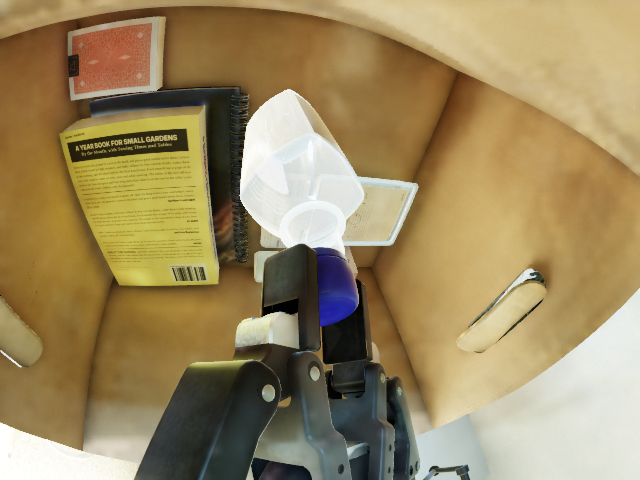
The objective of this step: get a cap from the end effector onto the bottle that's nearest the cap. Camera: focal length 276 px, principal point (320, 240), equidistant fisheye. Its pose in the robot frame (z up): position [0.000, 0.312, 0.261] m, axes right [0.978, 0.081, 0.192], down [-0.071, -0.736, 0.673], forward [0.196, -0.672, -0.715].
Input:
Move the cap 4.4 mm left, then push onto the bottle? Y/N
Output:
No. That move goes the wrong way. Tilt the cap's tail end 6° closer to the camera, pivoting on its leading end. Move the cap 4.4 mm right. Then guide it straight on.
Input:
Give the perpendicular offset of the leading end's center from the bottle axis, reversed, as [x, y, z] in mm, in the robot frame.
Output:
[4.2, 1.7, 0.0]
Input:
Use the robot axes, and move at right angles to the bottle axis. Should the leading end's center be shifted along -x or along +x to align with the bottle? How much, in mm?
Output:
4.2 mm +x
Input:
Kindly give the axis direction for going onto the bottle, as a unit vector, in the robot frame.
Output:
[0.00, 0.00, -1.00]
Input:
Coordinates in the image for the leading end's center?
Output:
(313, 268)
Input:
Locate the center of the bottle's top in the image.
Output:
(320, 256)
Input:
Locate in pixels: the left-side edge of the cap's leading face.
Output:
(279, 276)
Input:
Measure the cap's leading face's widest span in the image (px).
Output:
69
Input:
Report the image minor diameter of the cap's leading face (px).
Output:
39
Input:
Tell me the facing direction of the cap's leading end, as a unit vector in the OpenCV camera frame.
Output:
[-0.21, -0.74, 0.64]
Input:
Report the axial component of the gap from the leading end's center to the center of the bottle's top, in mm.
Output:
5.3
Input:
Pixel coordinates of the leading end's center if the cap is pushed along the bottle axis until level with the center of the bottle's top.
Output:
(311, 259)
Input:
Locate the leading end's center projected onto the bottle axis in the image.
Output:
(322, 264)
